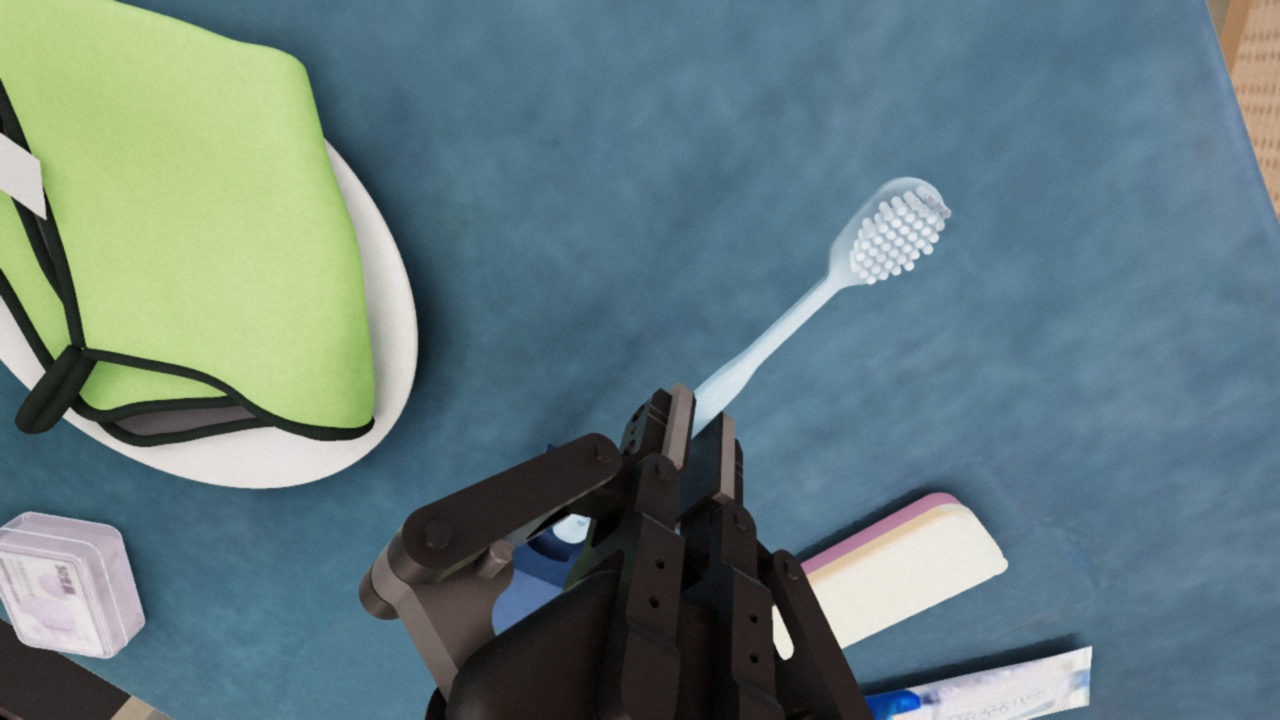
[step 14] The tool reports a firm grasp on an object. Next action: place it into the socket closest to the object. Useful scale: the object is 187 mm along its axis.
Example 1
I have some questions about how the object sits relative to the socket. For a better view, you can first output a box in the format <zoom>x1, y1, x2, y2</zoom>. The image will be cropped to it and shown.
<zoom>500, 470, 630, 600</zoom>
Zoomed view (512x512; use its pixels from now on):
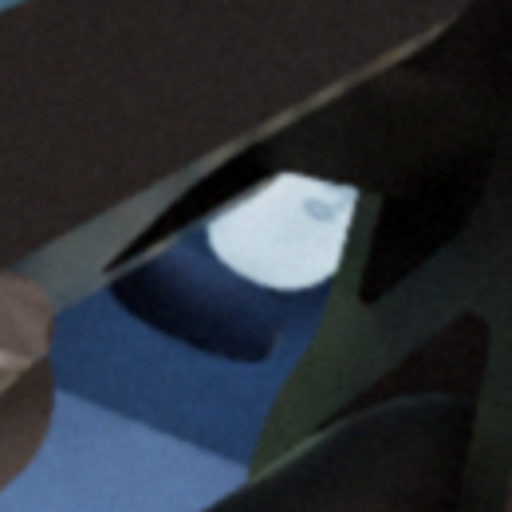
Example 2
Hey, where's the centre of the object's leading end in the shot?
(237, 262)
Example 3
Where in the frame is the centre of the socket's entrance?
(196, 298)
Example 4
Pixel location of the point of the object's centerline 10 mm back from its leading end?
(286, 220)
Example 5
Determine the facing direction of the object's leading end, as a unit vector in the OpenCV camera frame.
[-0.58, 0.61, 0.54]
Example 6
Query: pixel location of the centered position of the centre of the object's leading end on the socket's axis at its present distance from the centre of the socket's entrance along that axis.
(202, 288)
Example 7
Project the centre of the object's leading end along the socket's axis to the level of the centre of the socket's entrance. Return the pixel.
(232, 272)
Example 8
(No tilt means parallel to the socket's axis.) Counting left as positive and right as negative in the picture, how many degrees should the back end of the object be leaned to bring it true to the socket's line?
14°
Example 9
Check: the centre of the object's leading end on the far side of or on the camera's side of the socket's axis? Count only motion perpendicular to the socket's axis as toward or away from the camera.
far side
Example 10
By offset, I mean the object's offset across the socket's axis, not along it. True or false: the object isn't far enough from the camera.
False
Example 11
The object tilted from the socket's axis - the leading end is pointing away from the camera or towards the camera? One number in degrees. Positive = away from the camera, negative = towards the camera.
10
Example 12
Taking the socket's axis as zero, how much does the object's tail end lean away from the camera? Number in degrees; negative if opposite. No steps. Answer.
-10
